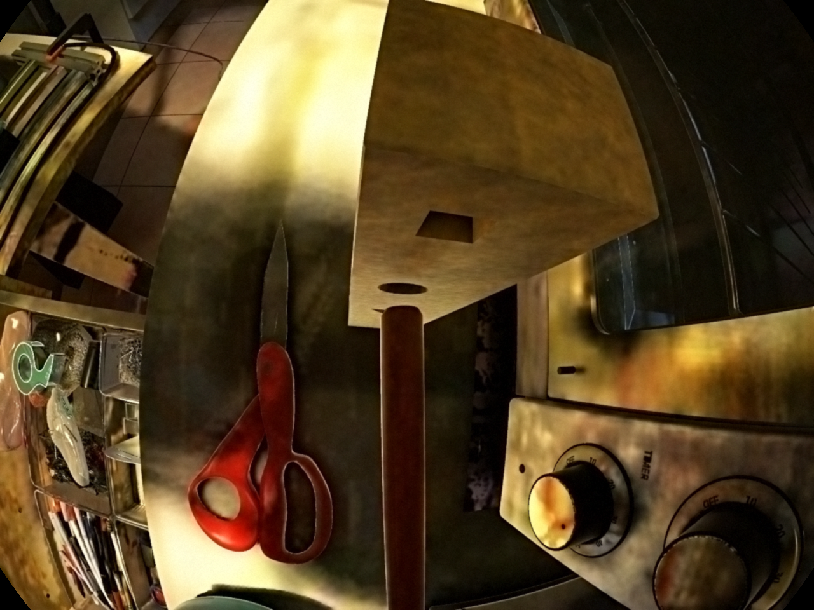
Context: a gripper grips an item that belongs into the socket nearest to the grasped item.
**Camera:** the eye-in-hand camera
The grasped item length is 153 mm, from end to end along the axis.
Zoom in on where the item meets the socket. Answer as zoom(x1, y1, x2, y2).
zoom(220, 160, 530, 470)
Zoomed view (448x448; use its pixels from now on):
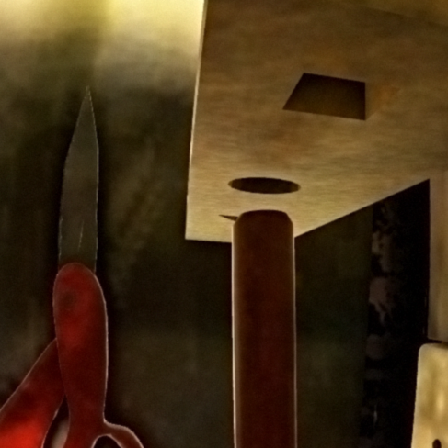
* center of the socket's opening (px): (264, 186)
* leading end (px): (263, 214)
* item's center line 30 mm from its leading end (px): (265, 422)
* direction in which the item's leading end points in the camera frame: [-0.01, -0.98, 0.19]
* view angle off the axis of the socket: 78°
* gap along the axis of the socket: 0.006 m
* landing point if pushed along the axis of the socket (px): (265, 172)
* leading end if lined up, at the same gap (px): (262, 223)
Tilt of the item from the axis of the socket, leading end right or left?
left
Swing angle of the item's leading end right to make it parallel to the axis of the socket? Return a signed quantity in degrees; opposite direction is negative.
4
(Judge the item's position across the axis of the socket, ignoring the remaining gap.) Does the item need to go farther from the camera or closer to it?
Farther from the camera, by 9 mm.
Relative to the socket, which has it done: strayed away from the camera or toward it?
toward
